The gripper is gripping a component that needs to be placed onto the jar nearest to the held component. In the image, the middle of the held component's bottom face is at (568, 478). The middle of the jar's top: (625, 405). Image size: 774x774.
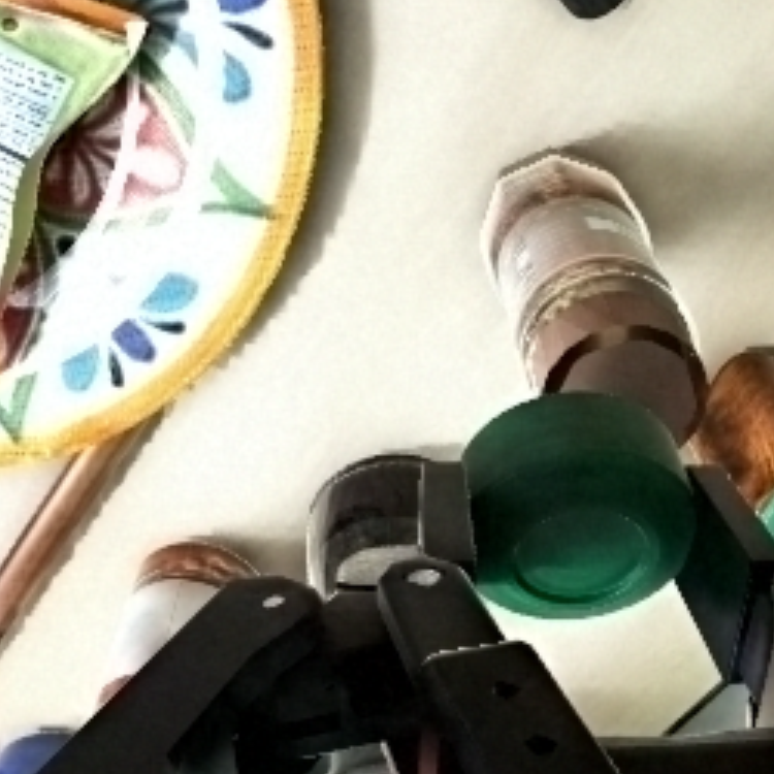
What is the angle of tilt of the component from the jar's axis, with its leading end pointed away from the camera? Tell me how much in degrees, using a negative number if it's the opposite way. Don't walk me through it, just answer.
-8
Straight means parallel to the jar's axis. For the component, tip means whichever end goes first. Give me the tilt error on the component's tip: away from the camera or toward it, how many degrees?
Toward the camera, 8°
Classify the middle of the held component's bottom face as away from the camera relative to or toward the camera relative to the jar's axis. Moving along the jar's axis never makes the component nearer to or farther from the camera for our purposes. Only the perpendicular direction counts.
toward
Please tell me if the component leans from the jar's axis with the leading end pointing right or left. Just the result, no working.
right
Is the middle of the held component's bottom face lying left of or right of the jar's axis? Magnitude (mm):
left, 14.5 mm
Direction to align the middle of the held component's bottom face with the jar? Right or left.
right
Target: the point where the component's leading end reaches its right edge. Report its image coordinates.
(678, 449)
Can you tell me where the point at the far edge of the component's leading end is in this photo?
(594, 550)
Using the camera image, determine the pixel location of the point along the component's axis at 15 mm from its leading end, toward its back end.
(578, 540)
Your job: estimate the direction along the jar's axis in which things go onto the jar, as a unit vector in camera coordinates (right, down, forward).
[-0.03, -0.53, 0.85]
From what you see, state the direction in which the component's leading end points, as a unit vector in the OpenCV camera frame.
[-0.02, -0.65, 0.76]
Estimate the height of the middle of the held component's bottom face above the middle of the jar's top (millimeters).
26.2 mm
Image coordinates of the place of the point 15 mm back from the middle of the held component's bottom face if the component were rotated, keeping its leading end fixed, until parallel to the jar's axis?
(581, 530)
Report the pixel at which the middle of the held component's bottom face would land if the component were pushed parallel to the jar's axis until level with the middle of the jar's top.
(549, 404)
